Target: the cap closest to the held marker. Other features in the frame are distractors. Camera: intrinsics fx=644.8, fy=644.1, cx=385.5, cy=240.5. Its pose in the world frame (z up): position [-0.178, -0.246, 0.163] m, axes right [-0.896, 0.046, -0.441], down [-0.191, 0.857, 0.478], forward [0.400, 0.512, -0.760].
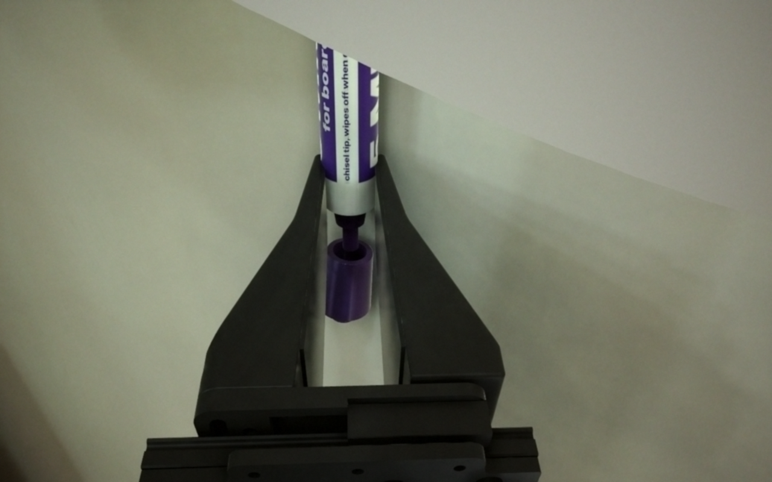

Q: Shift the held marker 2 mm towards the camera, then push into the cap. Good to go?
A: Not yet. That move goes the wrong way. Swing the held marker's rear end 6° right, pivoting on its leading end. Move the held marker 2 mm away from the camera. Then slide it straight in.
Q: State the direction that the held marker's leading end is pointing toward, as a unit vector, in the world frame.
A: [0.10, 0.99, -0.05]
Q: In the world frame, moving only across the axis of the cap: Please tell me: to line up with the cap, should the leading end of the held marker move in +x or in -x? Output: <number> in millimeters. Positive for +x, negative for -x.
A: 1
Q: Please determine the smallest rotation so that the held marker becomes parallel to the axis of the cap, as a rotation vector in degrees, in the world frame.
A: [3, -1, -5]
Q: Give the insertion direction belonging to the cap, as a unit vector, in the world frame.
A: [0.18, 0.98, 0.01]
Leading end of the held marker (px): (350, 251)
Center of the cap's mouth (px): (349, 250)
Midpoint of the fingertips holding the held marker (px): (352, 169)
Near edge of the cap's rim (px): (348, 260)
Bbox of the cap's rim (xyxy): [332, 240, 366, 260]
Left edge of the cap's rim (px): (332, 248)
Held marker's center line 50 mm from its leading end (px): (348, 107)
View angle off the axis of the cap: 54°
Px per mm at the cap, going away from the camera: 1.8
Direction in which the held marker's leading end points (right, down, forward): [-0.02, 0.81, 0.58]
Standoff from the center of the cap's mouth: 1 mm
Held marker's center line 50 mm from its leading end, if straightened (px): (366, 107)
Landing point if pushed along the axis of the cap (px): (350, 254)
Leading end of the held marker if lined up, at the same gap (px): (350, 247)
